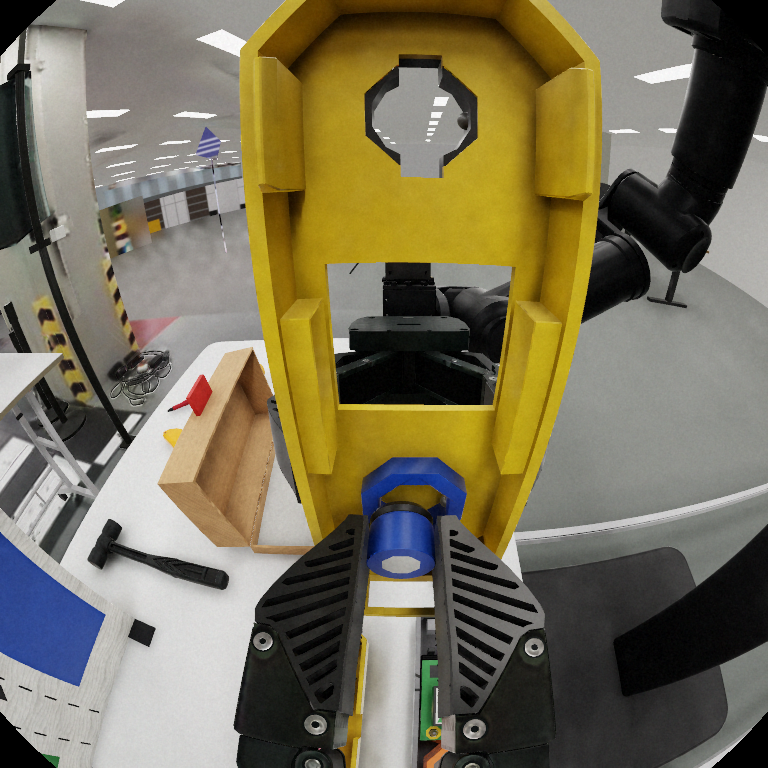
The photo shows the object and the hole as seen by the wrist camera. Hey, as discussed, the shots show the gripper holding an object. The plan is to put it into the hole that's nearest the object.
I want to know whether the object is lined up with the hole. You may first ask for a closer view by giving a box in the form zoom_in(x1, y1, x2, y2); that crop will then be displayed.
zoom_in(330, 420, 520, 610)
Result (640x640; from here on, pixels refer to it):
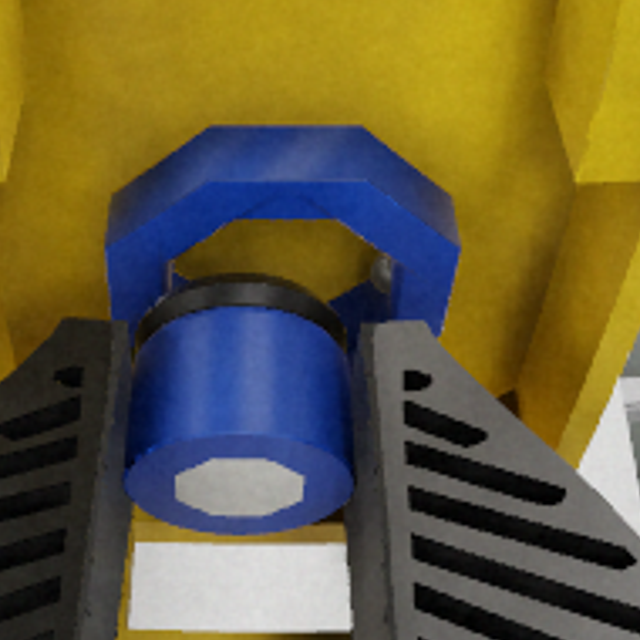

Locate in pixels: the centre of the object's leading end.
(241, 326)

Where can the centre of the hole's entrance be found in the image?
(279, 299)

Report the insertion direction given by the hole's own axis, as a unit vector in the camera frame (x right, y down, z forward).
[0.04, -0.52, 0.86]

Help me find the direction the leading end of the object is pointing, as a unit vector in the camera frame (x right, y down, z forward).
[0.04, -0.54, 0.84]

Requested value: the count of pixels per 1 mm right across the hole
9.6

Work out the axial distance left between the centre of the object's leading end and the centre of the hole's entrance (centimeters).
0.19

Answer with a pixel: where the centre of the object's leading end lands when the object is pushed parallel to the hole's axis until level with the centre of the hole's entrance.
(241, 312)

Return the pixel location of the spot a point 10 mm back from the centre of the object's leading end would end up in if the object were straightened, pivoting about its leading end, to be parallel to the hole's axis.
(241, 405)

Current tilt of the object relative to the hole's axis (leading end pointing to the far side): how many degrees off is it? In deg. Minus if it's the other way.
-2

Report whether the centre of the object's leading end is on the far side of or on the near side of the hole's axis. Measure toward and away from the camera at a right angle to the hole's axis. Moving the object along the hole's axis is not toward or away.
far side

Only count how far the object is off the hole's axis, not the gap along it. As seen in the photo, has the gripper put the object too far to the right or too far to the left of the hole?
It has put it too far to the left.

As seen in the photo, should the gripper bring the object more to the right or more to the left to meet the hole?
It should bring it more to the right.
